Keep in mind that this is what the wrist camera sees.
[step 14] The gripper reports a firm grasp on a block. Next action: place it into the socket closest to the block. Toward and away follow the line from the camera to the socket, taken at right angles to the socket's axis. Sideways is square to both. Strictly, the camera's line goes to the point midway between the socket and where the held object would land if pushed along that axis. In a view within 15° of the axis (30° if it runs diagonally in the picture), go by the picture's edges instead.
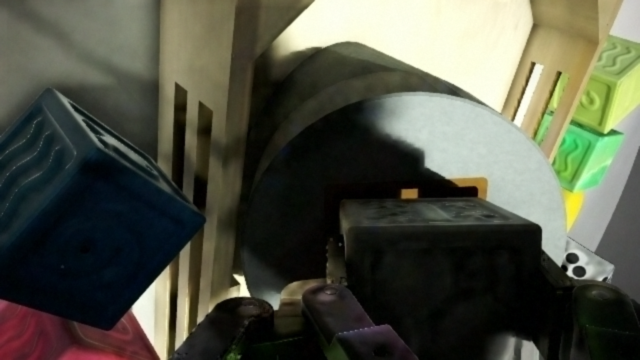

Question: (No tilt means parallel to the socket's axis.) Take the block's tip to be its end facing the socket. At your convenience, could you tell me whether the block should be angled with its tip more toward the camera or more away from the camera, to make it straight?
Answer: Toward
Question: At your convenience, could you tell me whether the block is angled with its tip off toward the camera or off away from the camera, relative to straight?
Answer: Away
